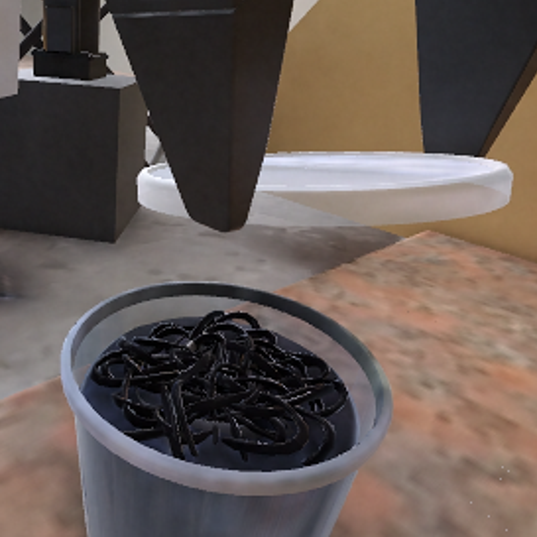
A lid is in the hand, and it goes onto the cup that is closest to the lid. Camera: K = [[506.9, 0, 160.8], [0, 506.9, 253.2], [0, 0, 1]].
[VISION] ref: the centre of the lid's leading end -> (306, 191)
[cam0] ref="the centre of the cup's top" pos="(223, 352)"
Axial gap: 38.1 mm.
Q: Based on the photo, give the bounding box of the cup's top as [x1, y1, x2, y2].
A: [60, 280, 393, 482]
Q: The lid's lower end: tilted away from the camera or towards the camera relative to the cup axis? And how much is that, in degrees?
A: 7° towards
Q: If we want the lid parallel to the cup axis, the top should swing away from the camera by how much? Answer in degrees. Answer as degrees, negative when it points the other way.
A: -7
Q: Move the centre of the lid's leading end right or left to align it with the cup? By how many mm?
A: 13.4 mm left
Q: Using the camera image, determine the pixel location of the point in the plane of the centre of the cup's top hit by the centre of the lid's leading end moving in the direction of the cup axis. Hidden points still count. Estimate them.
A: (281, 325)
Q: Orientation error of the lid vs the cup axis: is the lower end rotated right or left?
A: Right
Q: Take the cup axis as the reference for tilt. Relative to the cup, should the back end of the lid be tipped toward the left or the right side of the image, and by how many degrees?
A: Toward the right side, 8 degrees
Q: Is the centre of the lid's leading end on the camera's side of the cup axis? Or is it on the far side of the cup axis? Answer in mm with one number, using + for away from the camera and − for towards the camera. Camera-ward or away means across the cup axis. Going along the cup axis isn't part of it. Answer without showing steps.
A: 18.1
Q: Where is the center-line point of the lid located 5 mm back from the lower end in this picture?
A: (307, 170)
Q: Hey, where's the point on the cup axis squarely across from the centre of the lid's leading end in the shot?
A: (243, 204)
